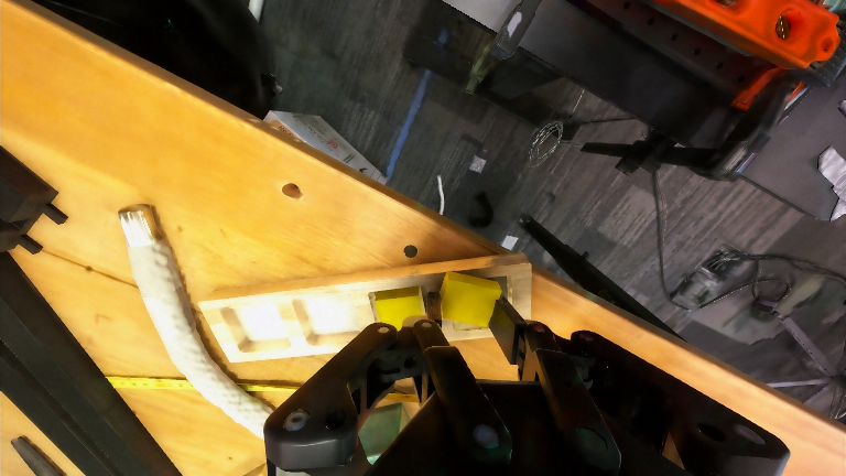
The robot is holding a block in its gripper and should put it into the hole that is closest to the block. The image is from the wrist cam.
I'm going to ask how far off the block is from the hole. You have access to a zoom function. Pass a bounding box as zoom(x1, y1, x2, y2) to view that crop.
zoom(400, 220, 550, 370)
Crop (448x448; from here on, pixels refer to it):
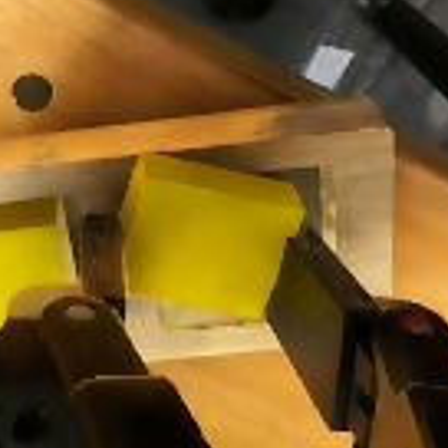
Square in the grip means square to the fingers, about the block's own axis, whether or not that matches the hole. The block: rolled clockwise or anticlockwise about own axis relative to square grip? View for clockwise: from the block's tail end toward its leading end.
Clockwise
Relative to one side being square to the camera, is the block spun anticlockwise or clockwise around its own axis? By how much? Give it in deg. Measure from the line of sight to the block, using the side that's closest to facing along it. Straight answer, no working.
Clockwise, 30 deg
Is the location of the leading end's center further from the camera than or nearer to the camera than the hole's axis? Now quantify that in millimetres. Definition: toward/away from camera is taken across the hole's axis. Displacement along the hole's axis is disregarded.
Nearer, 12.4 mm
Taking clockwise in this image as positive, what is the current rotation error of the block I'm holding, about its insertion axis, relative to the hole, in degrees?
+22°
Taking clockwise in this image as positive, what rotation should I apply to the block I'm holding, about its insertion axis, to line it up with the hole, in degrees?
-22°
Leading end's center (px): (196, 221)
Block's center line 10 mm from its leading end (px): (204, 249)
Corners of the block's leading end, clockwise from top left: (137, 148), (292, 182), (251, 288), (104, 258)
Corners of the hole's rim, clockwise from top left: (140, 184), (334, 162), (338, 315), (159, 333)
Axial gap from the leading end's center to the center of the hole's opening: 3.6 mm
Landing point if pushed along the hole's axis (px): (194, 211)
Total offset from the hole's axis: 14.6 mm
